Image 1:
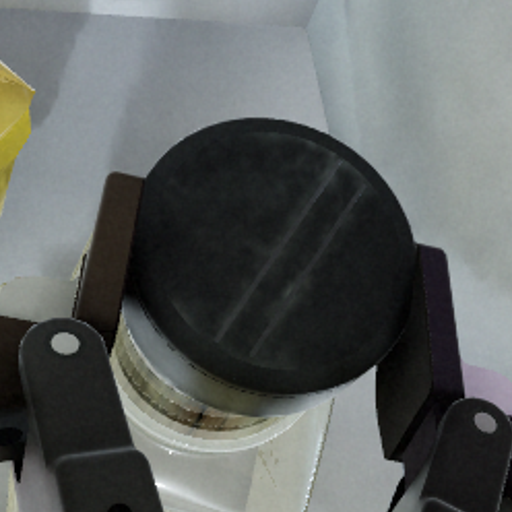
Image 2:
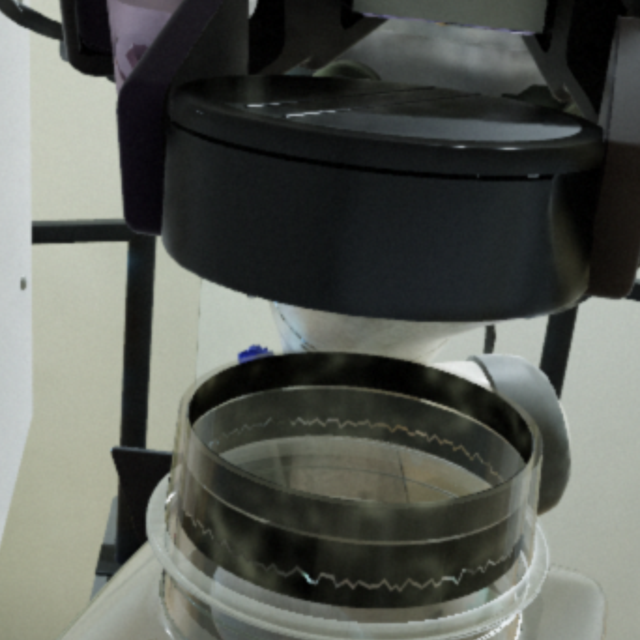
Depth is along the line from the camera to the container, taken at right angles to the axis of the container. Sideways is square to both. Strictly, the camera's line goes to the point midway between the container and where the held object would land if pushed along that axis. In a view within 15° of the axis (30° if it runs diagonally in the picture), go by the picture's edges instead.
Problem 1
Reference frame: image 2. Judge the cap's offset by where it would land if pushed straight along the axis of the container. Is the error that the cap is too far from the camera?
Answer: Yes

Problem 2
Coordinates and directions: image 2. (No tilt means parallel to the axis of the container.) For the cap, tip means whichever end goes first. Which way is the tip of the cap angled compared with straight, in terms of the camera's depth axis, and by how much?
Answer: Toward the camera, 4°

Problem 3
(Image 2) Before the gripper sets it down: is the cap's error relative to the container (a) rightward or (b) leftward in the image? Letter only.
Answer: b
